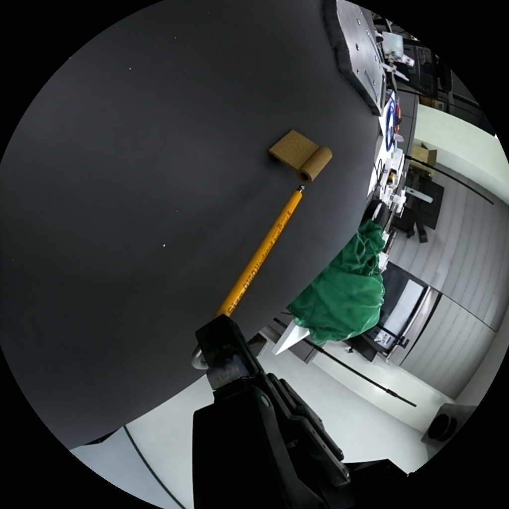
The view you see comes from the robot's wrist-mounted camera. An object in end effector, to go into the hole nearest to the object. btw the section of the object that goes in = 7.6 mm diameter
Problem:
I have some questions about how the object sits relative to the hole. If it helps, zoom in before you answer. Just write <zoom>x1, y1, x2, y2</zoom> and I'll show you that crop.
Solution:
<zoom>250, 150, 350, 250</zoom>
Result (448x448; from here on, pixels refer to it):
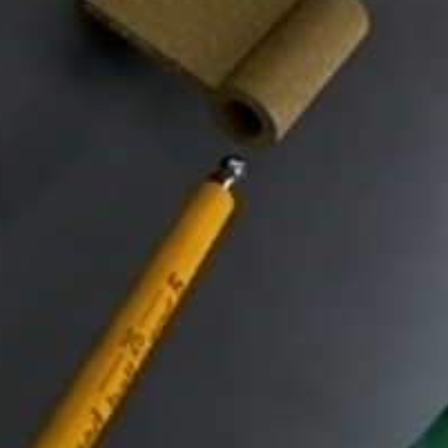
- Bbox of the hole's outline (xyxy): [221, 100, 262, 137]
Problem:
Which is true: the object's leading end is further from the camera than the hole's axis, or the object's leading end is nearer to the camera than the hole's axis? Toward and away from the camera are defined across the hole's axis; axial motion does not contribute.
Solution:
Further
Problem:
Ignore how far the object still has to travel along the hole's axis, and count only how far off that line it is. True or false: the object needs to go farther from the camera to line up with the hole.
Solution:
False
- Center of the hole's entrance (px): [241, 118]
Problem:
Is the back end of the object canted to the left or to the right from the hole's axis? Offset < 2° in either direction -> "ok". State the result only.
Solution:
Right
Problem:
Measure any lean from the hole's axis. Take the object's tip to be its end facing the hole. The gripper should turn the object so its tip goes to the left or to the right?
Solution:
So the tip goes to the right.
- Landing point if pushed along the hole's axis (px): [244, 152]
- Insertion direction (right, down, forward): [0.62, -0.77, 0.15]
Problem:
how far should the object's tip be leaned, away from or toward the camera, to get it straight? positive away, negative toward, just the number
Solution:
-13°
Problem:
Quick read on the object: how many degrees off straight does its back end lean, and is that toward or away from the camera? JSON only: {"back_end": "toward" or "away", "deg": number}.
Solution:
{"back_end": "toward", "deg": 13}
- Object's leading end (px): [236, 161]
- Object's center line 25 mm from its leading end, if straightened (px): [162, 249]
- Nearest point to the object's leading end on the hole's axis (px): [233, 128]
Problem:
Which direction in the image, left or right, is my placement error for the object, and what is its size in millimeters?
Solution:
Right, 4 mm
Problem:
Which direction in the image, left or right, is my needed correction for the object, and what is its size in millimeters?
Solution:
Left, 4 mm
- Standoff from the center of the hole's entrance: 3 mm
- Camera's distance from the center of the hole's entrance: 15.9 cm
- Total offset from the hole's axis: 9 mm
